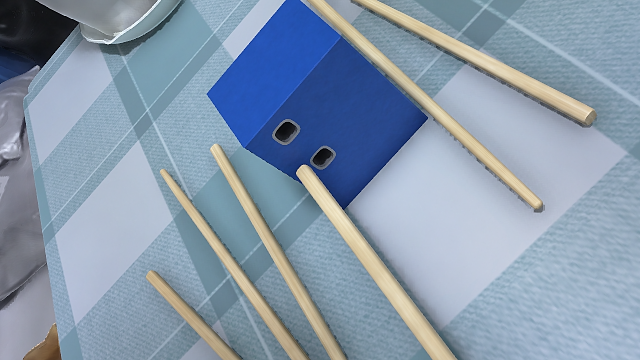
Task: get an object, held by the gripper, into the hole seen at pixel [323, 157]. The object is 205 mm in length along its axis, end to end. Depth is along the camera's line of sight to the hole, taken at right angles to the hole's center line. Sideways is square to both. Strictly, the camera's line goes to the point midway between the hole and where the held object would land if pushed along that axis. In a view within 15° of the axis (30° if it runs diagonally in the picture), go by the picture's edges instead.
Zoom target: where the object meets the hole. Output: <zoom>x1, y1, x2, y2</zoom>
<zoom>230, 100, 360, 230</zoom>
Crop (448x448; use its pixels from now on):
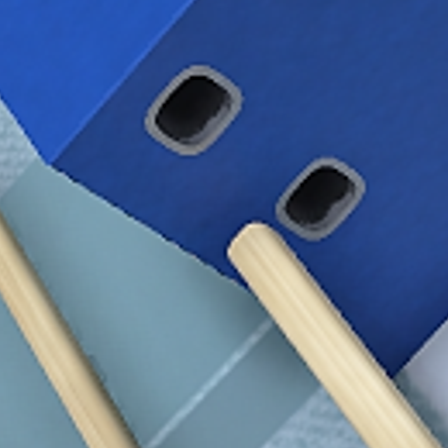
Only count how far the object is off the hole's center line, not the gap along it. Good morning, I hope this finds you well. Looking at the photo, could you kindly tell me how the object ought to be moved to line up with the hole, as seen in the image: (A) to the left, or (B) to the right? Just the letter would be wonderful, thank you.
B
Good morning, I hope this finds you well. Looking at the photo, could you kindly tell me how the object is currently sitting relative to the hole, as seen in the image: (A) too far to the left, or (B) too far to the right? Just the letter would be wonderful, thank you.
A
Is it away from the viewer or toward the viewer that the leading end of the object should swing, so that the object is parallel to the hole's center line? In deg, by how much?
1 degree away
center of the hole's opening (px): (320, 199)
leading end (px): (251, 243)
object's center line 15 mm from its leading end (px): (315, 328)
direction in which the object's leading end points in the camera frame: [-0.44, -0.57, 0.70]
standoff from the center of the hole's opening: 2.7 mm
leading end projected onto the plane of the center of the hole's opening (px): (240, 228)
